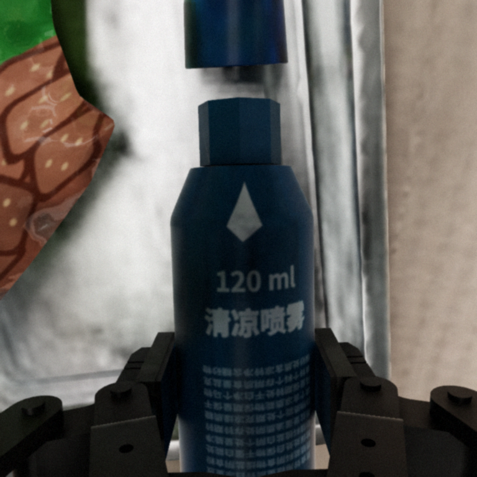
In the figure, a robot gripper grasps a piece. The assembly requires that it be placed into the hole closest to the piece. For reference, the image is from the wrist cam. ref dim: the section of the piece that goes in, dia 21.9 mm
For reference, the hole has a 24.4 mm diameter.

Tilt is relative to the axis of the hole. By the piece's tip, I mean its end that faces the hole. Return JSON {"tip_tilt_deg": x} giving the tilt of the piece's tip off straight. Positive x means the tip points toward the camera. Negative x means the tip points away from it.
{"tip_tilt_deg": -14}

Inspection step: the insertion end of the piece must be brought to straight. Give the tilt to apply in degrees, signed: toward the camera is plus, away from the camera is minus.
14°

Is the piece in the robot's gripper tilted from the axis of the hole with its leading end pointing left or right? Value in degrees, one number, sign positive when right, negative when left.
+1

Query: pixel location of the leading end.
(239, 104)

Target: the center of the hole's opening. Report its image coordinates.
(236, 66)

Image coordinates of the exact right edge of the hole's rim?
(280, 63)

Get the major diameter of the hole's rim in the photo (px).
87

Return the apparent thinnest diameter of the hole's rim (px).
0

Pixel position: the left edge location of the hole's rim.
(192, 68)

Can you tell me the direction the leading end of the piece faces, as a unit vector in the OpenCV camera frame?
[-0.02, -0.99, -0.11]

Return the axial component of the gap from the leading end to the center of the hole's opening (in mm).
10.4

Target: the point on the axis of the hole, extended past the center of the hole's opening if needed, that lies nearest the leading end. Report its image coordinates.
(238, 104)

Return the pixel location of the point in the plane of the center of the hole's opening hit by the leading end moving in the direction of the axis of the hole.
(237, 66)

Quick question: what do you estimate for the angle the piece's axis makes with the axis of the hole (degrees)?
14
